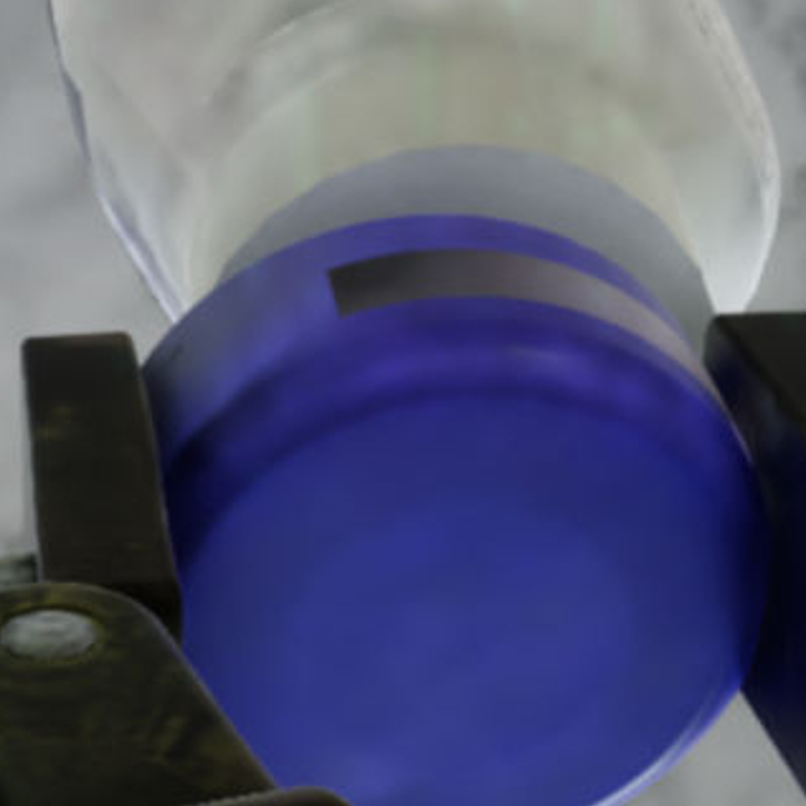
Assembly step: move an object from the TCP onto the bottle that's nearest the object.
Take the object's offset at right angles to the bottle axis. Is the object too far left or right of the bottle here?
left
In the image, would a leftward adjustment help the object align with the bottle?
No
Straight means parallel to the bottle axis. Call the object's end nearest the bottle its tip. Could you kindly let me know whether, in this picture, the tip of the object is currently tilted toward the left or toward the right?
The tip is tilted toward the left.
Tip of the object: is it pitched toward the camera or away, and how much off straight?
Toward, 3°
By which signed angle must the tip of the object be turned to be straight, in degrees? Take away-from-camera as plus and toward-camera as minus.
+3°
